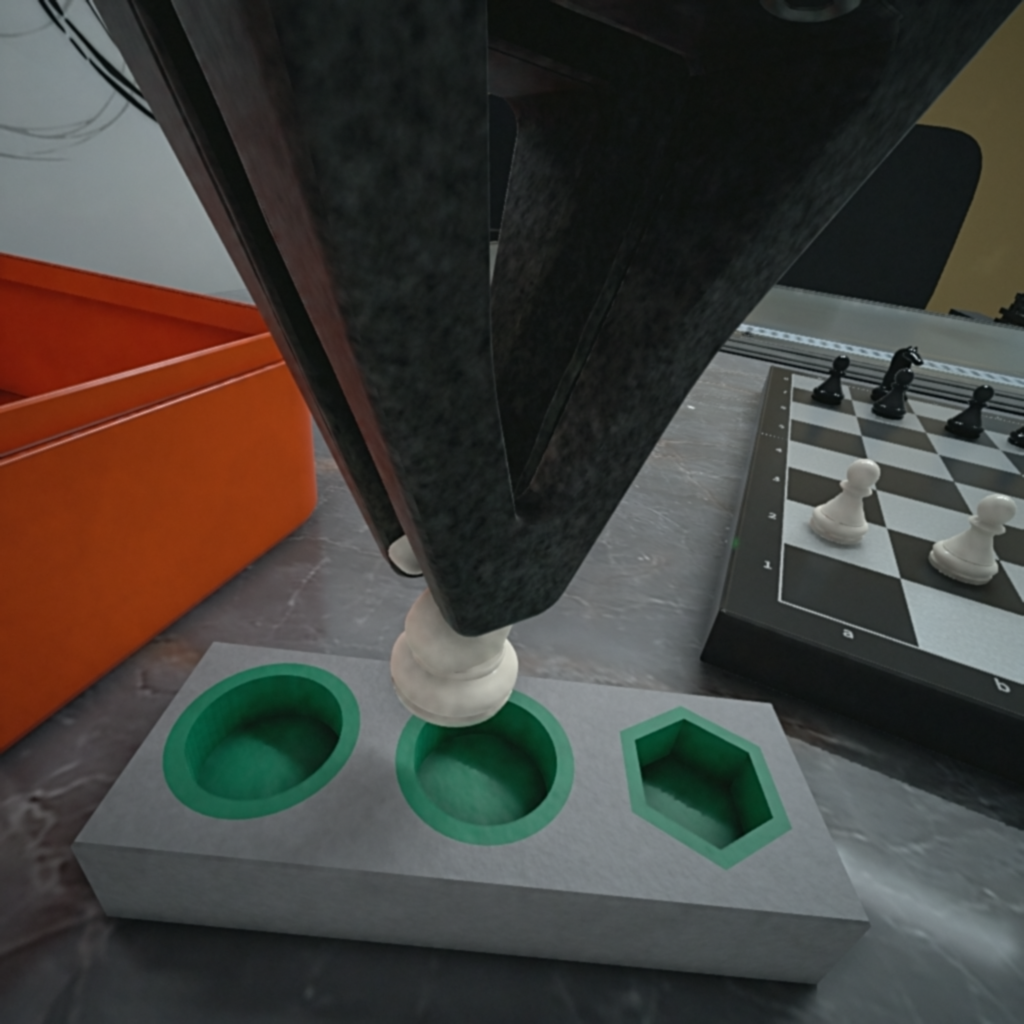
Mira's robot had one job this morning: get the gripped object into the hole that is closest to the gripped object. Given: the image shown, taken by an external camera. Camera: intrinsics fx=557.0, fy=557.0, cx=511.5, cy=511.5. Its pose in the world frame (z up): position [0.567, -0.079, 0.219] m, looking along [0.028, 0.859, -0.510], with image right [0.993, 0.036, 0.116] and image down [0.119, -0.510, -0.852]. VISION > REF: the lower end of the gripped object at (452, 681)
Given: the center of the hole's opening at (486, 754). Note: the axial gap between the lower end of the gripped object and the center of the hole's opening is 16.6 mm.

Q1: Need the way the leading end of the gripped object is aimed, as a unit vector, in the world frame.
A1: [-0.05, -0.05, -1.00]
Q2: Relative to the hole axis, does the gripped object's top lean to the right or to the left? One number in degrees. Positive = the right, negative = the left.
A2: +3
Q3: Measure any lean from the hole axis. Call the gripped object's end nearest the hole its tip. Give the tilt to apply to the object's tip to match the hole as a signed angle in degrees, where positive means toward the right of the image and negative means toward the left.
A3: +3°
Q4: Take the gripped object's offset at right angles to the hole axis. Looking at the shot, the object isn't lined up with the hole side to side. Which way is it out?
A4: Left
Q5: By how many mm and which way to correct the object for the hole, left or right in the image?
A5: 7 mm right
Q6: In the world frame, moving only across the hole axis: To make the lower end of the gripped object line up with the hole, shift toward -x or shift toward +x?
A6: +x
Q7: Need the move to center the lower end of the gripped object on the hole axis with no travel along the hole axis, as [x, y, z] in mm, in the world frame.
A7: [6.6, 0.4, 0.0]
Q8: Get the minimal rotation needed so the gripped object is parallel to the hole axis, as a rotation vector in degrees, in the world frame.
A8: [3, -3, 0]
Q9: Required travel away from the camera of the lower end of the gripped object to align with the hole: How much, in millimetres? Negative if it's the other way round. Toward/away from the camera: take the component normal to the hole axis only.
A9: 0
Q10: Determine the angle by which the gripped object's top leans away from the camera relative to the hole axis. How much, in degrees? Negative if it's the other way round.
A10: +3
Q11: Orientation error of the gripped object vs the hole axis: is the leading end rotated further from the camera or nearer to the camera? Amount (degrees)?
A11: Nearer, 3°
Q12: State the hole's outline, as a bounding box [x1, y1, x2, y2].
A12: [413, 696, 556, 825]
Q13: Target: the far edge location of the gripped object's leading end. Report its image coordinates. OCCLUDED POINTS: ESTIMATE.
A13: (458, 641)
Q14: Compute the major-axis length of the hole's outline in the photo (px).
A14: 144 px
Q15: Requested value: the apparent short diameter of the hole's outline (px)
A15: 128 px
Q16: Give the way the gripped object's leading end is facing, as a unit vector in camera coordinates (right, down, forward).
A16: [-0.17, 0.87, 0.47]
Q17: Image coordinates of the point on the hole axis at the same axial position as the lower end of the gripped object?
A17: (496, 684)
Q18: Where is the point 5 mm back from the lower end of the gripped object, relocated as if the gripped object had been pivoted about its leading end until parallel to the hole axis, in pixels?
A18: (454, 657)
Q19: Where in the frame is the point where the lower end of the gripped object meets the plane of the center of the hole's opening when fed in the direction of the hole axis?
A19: (445, 752)
